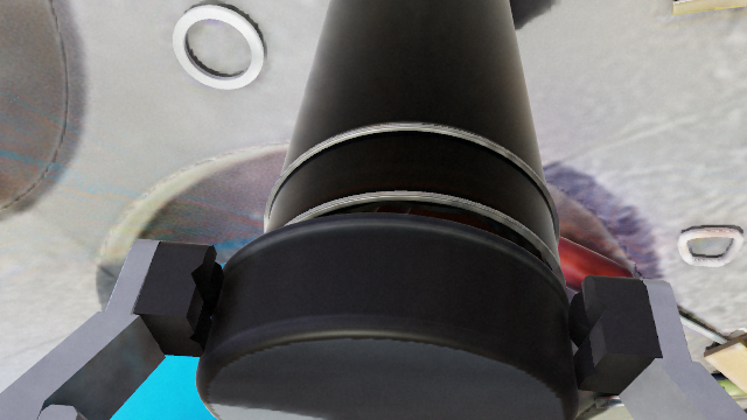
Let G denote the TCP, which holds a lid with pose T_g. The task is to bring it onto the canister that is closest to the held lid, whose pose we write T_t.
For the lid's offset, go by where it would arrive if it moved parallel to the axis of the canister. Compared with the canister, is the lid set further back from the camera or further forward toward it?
Further forward
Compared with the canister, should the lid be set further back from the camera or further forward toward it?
Further back
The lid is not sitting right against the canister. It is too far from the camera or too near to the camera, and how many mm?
Too near to the camera, by 6.3 mm.
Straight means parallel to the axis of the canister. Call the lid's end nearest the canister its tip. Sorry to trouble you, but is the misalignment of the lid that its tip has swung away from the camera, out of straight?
No
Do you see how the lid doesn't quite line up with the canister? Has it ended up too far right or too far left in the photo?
It's ended up too far left.
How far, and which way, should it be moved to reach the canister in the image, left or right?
4.0 mm right
